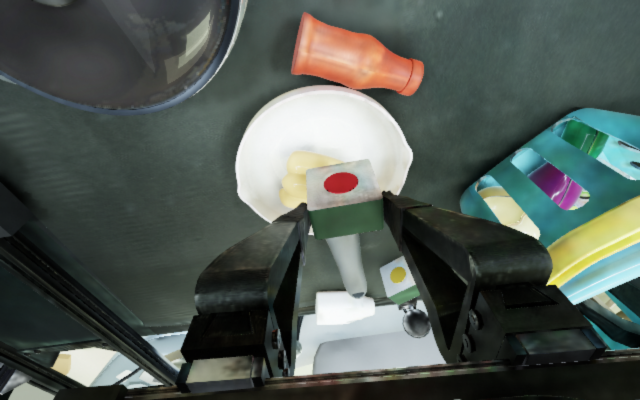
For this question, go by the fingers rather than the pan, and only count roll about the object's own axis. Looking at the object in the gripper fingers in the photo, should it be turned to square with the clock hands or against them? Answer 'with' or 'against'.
with
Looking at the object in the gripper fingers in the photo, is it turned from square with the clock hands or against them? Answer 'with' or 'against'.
against
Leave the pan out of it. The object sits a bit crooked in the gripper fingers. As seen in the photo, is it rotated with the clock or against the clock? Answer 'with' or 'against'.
against
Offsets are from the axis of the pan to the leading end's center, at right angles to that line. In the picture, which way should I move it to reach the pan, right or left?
left
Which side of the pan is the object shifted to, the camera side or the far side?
The camera side, 12 mm.
